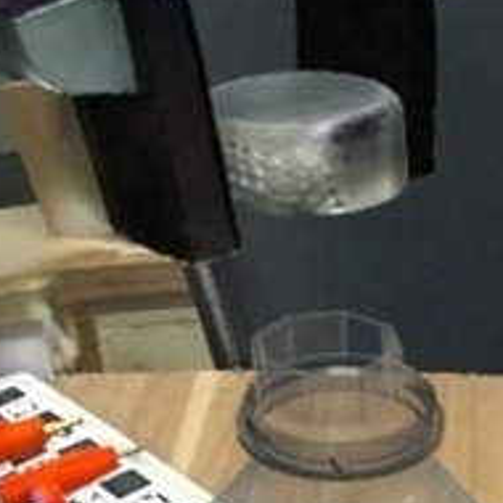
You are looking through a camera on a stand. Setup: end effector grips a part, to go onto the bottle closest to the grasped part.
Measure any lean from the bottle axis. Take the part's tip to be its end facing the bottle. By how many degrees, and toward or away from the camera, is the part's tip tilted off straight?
4 degrees, away from the camera.
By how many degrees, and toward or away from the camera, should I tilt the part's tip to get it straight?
4 degrees, toward the camera.
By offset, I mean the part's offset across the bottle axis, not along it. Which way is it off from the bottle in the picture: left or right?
Left
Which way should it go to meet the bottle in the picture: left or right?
Right
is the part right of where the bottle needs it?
no
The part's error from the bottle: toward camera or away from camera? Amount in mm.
Away from camera, 2.9 mm.
